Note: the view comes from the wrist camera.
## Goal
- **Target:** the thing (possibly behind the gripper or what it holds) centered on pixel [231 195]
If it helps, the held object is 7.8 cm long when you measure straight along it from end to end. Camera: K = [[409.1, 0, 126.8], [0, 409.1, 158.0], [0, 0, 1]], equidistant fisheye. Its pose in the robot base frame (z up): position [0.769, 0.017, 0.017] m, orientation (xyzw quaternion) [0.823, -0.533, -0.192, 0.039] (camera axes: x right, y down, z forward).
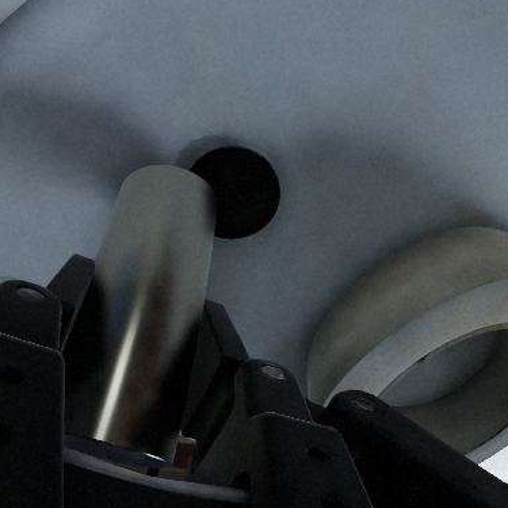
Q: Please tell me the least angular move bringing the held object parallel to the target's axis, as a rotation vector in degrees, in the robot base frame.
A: [-9, 22, 0]
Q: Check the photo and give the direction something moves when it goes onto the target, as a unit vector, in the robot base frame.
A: [0.00, 0.00, -1.00]
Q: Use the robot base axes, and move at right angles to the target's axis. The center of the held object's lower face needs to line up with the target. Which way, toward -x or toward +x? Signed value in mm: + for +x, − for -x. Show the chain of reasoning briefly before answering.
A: Move to the right ≈ 19.0 mm, along [0.17, -0.99, 0.00]
Move further from the camera ≈ -5.2 mm, along [-0.99, -0.17, 0.00]
x: 19.0 × 0.17 + -5.2 × -0.99 = 8.4 mm
Final answer: 8.4
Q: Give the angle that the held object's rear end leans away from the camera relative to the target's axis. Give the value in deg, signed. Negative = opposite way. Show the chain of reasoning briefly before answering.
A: If it were straight, the held object would be seen about 24° from end-on
It's seen about 48° from end-on
Its rear end leans 48 - 24 = 24° further from the camera, so its leading end points nearer to the camera
Final answer: 24
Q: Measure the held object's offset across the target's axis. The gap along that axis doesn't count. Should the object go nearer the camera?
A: Yes
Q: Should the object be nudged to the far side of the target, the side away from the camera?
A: No
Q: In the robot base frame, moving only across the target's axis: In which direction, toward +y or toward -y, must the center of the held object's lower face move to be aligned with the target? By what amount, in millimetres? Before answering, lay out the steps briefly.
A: Move to the right ≈ 19.0 mm, along [0.17, -0.99, 0.00]
Move further from the camera ≈ -5.2 mm, along [-0.99, -0.17, 0.00]
y: 19.0 × -0.99 + -5.2 × -0.17 = -17.9 mm
Final answer: -y, 17.9 mm
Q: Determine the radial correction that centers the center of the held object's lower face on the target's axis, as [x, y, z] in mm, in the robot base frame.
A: [8.3, -17.9, 0.0]
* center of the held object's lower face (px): (168, 202)
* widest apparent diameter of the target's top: 98 px
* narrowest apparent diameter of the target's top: 92 px
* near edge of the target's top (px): (245, 148)
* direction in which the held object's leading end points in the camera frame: [0.24, -0.64, 0.73]
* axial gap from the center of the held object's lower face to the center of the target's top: 8.8 mm
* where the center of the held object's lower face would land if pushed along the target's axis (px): (173, 192)
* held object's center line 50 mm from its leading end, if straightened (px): (124, 288)
